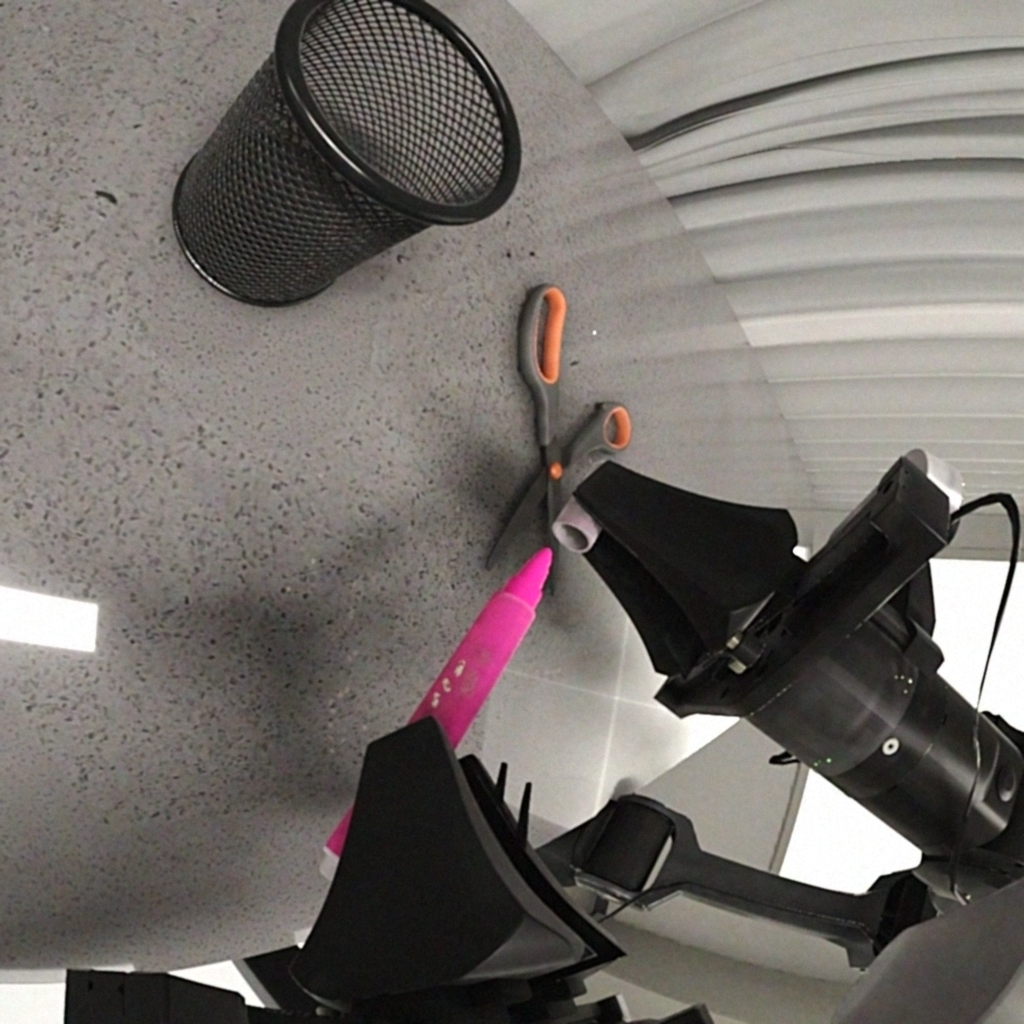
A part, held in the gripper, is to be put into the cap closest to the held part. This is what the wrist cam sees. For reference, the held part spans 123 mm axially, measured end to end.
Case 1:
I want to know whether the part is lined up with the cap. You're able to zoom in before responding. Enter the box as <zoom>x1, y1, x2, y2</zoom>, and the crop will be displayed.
<zoom>500, 510, 610, 620</zoom>
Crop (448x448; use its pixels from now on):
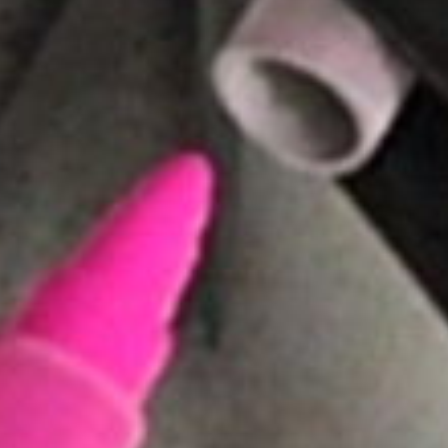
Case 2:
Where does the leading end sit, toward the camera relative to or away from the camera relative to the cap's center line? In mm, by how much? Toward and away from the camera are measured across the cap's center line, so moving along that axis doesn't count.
away, 4 mm
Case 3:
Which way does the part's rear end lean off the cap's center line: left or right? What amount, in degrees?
right, 2°
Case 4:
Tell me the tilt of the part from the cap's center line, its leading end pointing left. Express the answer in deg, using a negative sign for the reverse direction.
2
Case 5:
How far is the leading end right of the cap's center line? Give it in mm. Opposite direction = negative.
-5
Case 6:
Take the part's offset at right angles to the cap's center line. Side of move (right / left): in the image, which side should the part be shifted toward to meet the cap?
Right
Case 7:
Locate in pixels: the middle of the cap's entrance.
(294, 111)
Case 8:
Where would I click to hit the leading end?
(197, 159)
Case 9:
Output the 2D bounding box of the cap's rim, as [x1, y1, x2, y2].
[228, 57, 361, 163]
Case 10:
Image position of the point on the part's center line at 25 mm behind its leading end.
(56, 391)
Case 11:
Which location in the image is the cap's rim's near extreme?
(318, 75)
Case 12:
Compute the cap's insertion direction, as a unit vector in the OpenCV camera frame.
[0.51, -0.67, 0.54]
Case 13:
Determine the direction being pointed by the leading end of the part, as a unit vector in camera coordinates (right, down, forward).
[0.47, -0.68, 0.57]
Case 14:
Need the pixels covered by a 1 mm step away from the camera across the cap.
6.7
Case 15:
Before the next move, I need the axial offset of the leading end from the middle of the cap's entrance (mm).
7 mm
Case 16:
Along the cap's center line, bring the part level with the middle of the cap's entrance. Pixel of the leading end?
(235, 103)
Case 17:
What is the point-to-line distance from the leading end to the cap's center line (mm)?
6 mm
